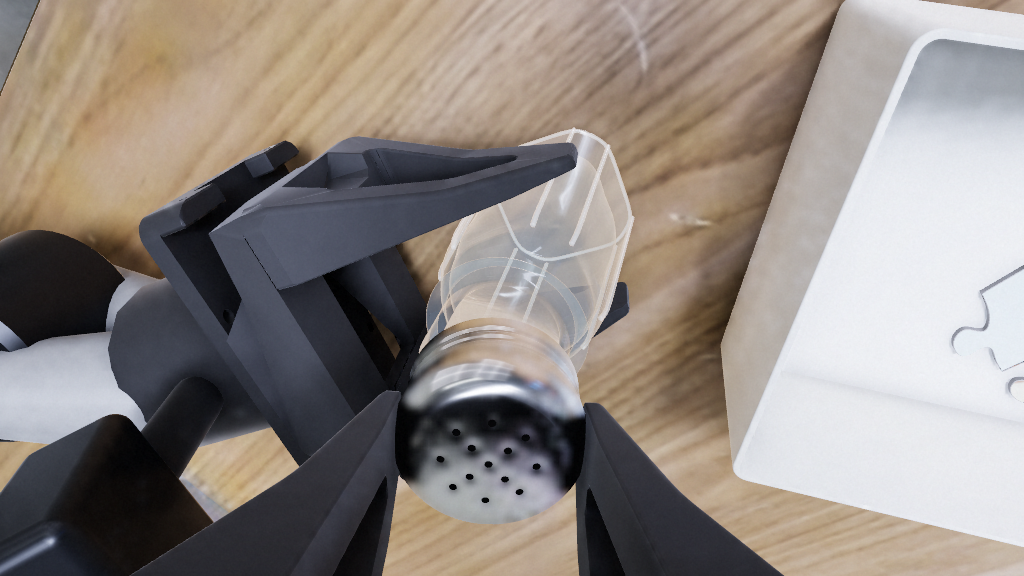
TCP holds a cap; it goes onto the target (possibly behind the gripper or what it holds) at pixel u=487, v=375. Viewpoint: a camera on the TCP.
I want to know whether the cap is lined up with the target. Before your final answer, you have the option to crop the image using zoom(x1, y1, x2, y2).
zoom(360, 290, 620, 550)
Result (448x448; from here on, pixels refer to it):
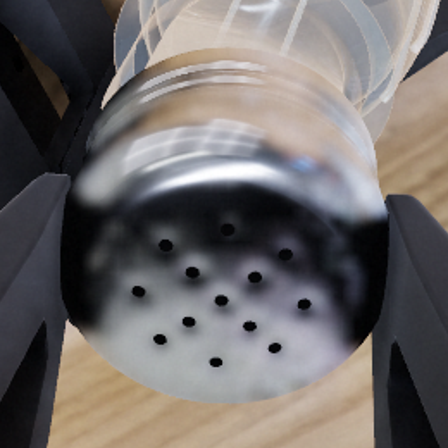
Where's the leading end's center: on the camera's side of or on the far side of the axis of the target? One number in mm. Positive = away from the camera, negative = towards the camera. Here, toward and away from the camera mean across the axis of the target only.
-1
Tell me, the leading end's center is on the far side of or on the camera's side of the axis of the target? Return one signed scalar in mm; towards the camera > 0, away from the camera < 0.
1
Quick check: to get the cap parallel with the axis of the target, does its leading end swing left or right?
Right
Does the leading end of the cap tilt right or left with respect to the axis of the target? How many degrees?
10° left
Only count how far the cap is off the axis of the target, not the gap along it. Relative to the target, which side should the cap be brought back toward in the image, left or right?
Left
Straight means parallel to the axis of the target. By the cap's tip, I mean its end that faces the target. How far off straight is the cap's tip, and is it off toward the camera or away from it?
10°, away from the camera
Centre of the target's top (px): [220, 147]
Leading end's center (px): [230, 177]
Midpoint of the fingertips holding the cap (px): [226, 229]
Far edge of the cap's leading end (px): [189, 289]
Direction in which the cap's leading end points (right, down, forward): [0.01, -0.41, 0.91]
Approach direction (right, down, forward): [0.22, -0.50, 0.84]
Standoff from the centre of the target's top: 5 mm
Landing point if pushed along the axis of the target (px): [240, 150]
